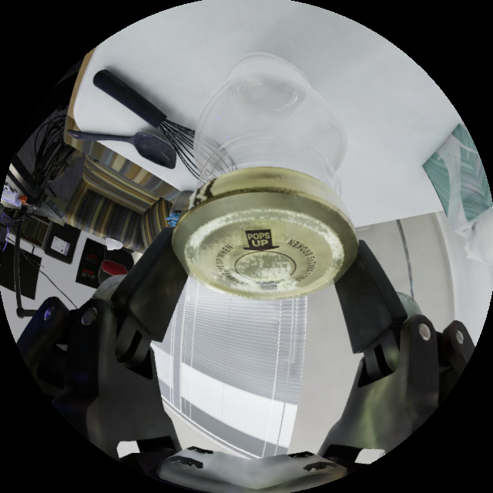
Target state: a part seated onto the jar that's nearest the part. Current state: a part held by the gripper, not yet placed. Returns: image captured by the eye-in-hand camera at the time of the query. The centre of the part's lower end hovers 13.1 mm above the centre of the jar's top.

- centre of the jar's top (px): (268,215)
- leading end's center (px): (264,245)
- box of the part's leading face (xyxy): [179, 165, 350, 282]
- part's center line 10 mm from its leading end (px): (264,268)
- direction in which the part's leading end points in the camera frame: [0.08, -0.80, 0.60]
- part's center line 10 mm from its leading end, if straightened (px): (264,271)
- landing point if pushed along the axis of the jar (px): (265,215)

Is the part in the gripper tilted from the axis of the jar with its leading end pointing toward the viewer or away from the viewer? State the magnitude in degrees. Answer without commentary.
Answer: away, 16°

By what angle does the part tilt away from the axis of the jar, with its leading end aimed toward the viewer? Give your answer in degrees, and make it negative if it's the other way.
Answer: -16

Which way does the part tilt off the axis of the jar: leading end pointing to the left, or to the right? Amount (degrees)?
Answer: left, 1°
